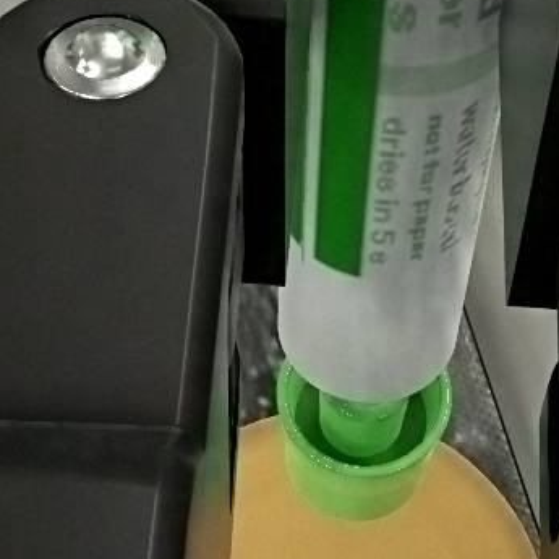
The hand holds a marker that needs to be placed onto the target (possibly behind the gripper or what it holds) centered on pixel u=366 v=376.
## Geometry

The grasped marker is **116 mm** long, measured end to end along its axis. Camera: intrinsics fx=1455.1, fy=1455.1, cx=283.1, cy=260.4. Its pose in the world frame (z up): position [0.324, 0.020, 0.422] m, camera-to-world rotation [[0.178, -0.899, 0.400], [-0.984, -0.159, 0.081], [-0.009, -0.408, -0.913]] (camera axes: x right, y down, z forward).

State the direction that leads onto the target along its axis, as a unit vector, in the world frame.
[0.00, 0.00, -1.00]
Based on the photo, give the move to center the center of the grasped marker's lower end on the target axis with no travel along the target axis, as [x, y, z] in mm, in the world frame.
[0.2, -0.5, 0.0]
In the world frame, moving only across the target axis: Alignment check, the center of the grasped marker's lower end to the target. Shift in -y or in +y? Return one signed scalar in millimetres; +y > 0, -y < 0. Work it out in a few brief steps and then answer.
Move right ≈ 0.5 mm, along [0.04, -1.00, 0.00]
Move away from the camera ≈ 0.1 mm, along [1.00, 0.04, 0.00]
y: 0.5 × -1.0 + 0.1 × 0.04 = -0.5 mm
So: -0.5
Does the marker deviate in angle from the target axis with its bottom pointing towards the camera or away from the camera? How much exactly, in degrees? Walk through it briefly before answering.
If it were straight, the marker would be seen about 21° from end-on
It's seen about 36° from end-on
Its back end leans 36 - 21 = 15° away from the camera, so its bottom points towards the camera
So: 15° towards
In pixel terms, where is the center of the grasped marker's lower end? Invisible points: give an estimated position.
(366, 331)
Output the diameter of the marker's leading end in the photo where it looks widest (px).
178
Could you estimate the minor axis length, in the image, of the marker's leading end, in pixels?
144
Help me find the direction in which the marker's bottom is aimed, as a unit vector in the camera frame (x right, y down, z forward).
[-0.02, 0.62, 0.78]
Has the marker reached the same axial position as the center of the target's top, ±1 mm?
no
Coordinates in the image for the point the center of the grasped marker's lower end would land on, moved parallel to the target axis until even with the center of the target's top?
(361, 377)
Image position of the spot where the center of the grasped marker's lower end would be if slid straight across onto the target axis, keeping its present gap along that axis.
(372, 330)
